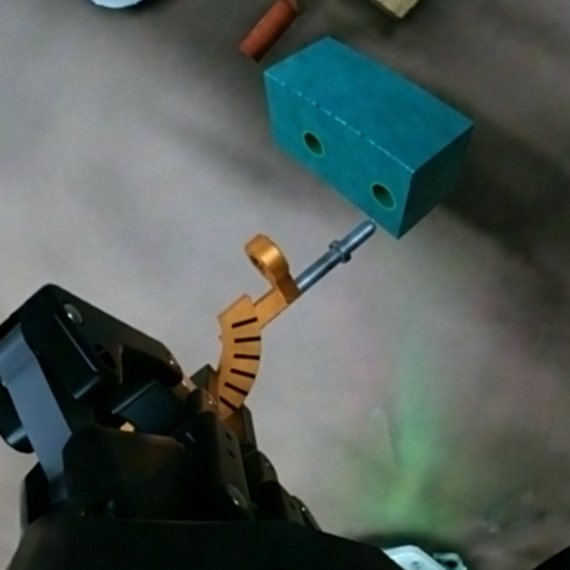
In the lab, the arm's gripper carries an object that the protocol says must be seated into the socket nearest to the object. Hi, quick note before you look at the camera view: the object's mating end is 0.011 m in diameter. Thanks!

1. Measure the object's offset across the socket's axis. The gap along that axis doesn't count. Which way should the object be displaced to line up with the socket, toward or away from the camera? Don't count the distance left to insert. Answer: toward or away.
away
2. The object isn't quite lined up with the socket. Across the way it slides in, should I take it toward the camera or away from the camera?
away
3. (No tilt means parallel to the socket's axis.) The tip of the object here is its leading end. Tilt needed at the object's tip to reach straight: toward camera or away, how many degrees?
Away, 3°
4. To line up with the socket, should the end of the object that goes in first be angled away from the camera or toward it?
away
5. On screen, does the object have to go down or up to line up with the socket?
Up
